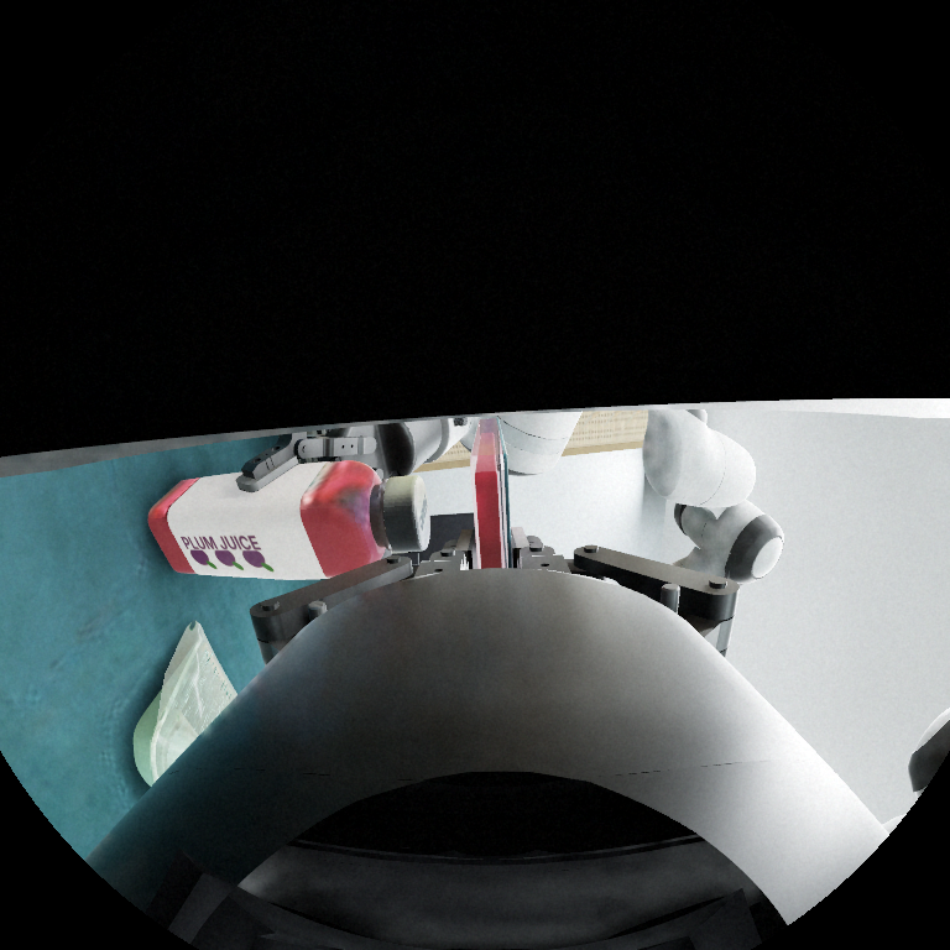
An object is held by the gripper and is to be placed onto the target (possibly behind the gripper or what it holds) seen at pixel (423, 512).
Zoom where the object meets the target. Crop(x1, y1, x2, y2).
crop(280, 290, 660, 670)
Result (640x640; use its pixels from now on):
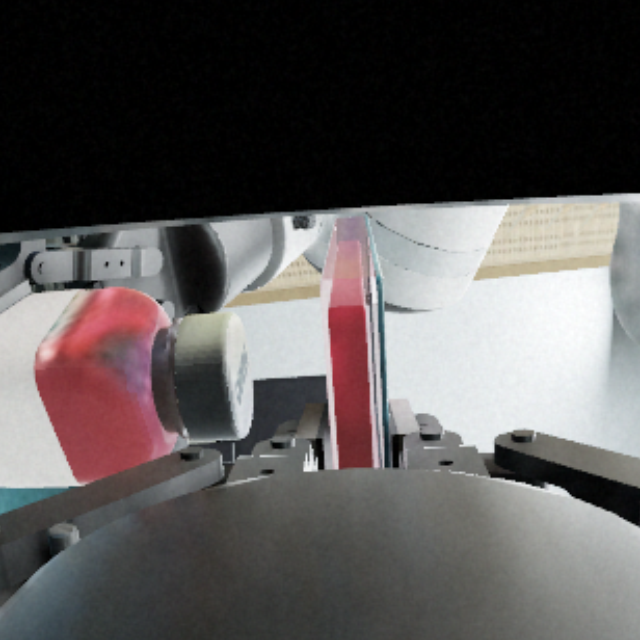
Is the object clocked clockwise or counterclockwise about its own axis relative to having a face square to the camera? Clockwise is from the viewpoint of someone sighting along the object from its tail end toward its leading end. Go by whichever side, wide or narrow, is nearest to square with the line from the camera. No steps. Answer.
counterclockwise
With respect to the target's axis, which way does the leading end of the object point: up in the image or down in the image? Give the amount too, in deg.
1 deg up
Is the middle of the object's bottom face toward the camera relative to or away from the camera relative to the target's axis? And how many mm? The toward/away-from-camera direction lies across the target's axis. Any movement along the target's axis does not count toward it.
Can't tell exactly from this view: somewhere between 10 mm toward and 6 mm away. A closer look or another angle would help.
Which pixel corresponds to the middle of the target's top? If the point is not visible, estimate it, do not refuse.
(242, 375)
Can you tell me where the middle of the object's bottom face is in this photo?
(338, 369)
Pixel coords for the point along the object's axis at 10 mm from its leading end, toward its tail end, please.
(368, 367)
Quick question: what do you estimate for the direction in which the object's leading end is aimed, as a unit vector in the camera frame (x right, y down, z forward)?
[-1.00, 0.06, 0.05]
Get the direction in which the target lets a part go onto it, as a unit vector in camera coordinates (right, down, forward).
[-1.00, 0.08, 0.04]
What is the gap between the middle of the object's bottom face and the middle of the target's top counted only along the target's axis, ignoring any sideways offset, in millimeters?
32
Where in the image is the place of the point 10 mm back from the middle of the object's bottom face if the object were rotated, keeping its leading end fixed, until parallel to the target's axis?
(368, 367)
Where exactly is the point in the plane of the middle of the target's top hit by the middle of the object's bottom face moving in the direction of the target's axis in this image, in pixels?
(242, 376)
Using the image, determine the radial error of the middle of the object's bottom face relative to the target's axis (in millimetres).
0
